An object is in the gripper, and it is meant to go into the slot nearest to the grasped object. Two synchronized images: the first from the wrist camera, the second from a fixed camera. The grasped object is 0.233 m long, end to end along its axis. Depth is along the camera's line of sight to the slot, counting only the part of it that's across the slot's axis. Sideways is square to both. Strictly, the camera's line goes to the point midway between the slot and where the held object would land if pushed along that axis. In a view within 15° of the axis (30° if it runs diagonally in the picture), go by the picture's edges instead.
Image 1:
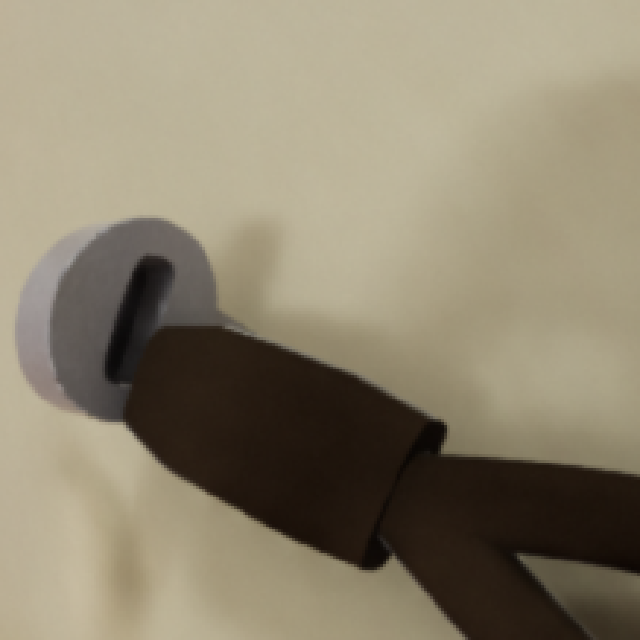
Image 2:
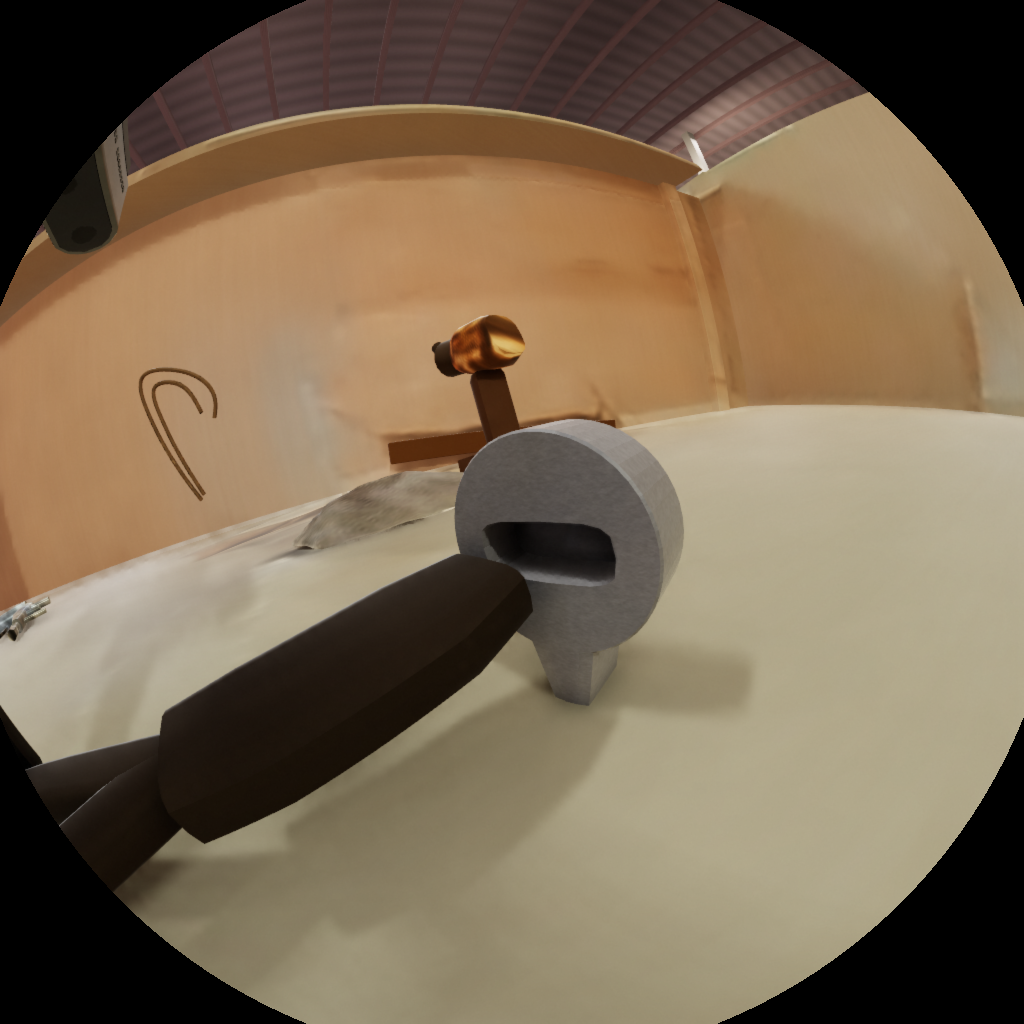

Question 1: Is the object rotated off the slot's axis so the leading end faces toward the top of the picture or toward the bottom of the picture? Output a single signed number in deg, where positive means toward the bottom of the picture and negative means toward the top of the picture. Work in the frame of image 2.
0

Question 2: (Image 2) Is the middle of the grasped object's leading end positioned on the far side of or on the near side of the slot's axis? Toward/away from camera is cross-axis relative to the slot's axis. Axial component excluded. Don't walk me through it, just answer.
far side

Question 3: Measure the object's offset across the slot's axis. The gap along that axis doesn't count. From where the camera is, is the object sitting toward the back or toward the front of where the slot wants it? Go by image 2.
back

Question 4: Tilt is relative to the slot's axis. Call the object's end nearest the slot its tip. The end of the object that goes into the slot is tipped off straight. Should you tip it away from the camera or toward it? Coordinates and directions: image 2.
away

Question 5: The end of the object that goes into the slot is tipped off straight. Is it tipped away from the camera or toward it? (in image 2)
toward

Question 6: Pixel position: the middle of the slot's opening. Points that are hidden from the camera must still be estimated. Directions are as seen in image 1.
[139, 320]

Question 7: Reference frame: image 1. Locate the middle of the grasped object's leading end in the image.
[153, 378]

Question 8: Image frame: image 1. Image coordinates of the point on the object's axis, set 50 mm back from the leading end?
[292, 434]

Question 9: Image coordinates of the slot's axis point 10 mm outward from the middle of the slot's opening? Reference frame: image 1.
[162, 322]

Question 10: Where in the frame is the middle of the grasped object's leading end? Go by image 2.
[489, 582]

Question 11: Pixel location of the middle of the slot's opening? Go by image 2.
[542, 553]

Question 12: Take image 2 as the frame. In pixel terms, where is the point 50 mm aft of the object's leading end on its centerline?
[305, 702]

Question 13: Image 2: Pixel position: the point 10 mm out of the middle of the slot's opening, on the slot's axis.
[515, 572]

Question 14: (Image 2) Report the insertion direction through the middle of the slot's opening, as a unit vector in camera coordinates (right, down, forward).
[0.59, -0.31, 0.75]

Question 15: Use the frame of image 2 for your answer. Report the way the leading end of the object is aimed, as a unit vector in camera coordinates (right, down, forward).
[0.66, -0.38, 0.65]

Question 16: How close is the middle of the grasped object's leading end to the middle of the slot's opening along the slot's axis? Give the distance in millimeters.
4.2 mm

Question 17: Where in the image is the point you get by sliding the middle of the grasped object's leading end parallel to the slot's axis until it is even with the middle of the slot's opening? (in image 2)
[499, 574]

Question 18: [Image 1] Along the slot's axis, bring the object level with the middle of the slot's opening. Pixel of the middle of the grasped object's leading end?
[144, 377]

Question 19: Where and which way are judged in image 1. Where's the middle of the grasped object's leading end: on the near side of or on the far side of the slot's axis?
far side
